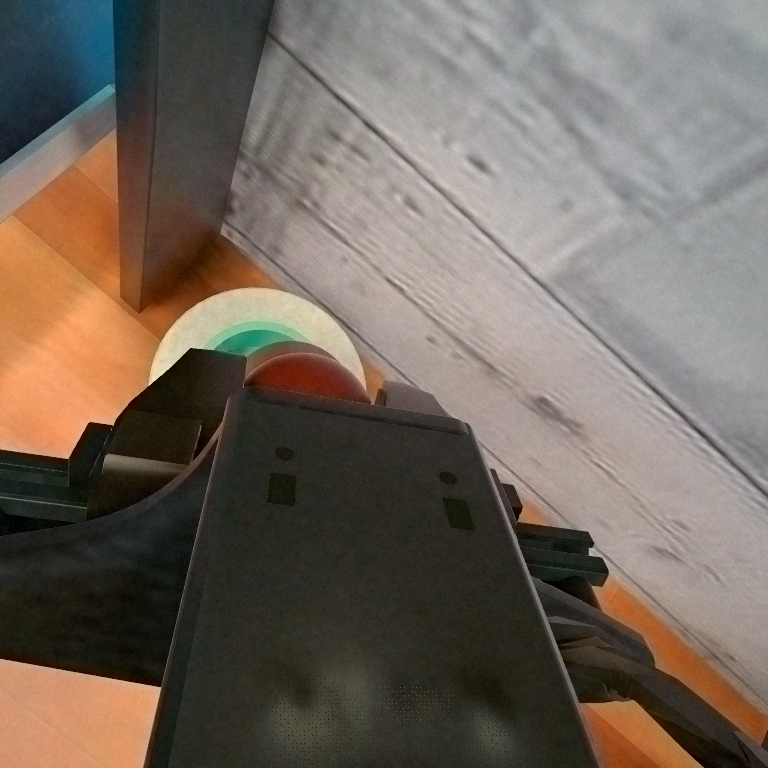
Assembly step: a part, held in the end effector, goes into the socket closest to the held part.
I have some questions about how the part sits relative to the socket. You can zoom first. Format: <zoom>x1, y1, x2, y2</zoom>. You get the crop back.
<zoom>130, 260, 460, 590</zoom>
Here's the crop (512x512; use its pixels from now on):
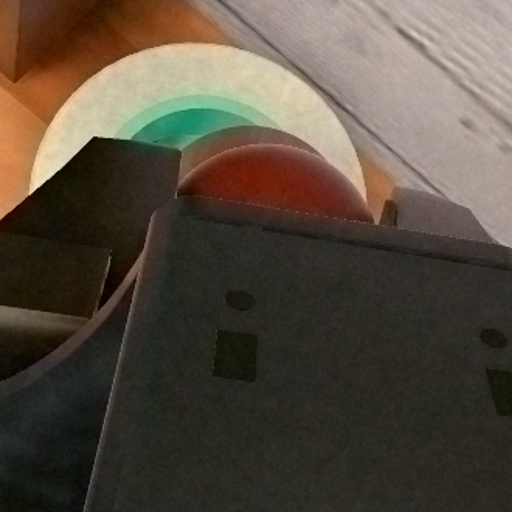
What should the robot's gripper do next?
Swing the part's top 8° right and 14° toward the top of the picture, pivoting on its leading end. Move the part 5.0 mm left and 8.9 mm toward the top of the picture. Then slide it straight in.
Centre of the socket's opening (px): [206, 202]
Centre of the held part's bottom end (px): [249, 228]
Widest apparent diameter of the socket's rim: 198 px
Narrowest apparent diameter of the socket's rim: 190 px
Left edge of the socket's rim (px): [105, 196]
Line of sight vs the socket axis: 14°
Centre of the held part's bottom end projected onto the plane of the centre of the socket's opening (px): [229, 245]
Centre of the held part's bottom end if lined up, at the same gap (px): [224, 180]
